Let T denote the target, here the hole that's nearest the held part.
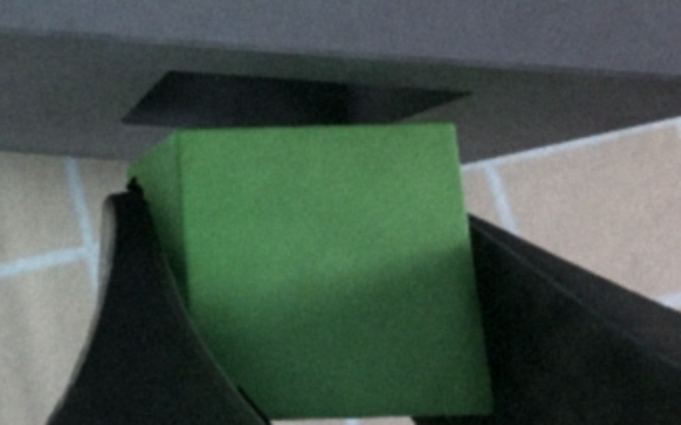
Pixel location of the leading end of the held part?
(267, 146)
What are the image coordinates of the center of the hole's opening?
(269, 110)
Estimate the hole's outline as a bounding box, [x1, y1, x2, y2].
[118, 69, 477, 140]
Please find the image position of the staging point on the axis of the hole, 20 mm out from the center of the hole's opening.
(267, 243)
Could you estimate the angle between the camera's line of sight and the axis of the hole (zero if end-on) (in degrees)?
78 degrees
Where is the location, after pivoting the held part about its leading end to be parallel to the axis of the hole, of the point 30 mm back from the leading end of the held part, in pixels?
(264, 365)
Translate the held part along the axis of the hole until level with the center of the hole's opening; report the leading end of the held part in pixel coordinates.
(268, 100)
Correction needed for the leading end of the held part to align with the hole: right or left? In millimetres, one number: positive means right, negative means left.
0.1
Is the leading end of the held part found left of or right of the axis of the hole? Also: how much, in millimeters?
Left, 0.1 mm
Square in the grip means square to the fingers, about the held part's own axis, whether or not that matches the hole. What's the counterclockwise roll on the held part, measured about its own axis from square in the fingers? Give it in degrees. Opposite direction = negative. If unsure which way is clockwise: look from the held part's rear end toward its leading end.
1
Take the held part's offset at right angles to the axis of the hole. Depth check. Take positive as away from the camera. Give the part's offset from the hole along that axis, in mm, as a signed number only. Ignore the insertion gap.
-7.1
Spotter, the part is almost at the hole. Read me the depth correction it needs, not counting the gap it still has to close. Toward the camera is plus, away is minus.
-7.1 mm
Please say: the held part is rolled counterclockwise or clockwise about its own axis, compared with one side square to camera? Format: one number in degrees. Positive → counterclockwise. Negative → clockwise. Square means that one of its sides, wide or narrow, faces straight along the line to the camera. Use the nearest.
-19
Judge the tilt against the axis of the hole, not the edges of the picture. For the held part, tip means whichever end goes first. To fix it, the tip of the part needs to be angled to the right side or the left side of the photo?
It needs to be angled to the right side.
